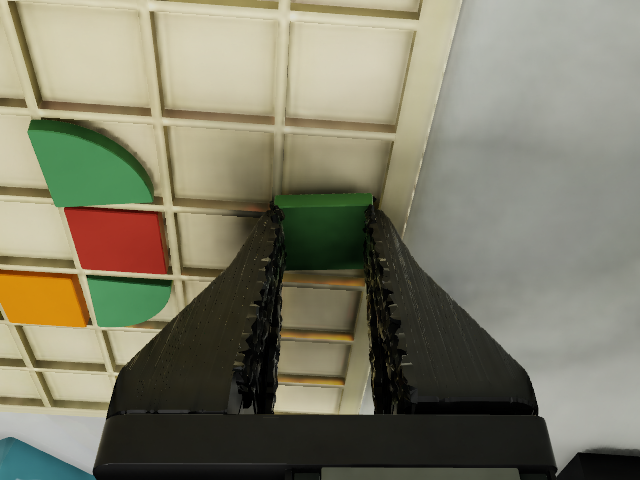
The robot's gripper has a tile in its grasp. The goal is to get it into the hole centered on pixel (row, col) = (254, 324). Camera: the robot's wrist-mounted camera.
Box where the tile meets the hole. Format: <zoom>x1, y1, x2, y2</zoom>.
<zoom>170, 100, 430, 360</zoom>
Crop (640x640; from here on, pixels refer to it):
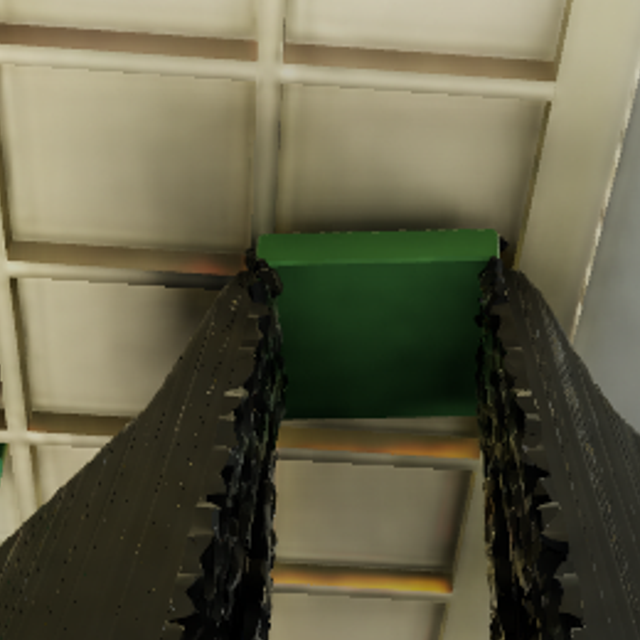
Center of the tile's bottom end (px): [381, 313]
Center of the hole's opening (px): [380, 380]
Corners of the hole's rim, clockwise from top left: [269, 291], [511, 308], [480, 461], [263, 446]
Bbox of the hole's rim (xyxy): [263, 291, 511, 461]
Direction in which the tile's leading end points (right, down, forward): [0.00, -0.73, 0.68]
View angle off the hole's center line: 48 deg
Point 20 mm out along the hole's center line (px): [377, 514]
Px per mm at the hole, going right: 8.3
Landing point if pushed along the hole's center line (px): [381, 304]
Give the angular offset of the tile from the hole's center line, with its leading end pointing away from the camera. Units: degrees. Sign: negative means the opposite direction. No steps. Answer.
0
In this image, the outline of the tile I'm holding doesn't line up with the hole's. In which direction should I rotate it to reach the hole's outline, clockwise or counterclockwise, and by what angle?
Clockwise, 6°.
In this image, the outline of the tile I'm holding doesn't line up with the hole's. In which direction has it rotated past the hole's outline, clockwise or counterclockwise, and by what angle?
Counterclockwise, 6°.
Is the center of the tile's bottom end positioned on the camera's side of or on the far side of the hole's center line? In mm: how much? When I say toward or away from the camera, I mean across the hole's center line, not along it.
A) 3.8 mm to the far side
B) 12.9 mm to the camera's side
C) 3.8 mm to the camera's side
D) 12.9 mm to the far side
B
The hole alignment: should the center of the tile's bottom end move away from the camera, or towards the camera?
Away
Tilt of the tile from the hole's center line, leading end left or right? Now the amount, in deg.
1 deg left
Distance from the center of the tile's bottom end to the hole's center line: 12.9 mm
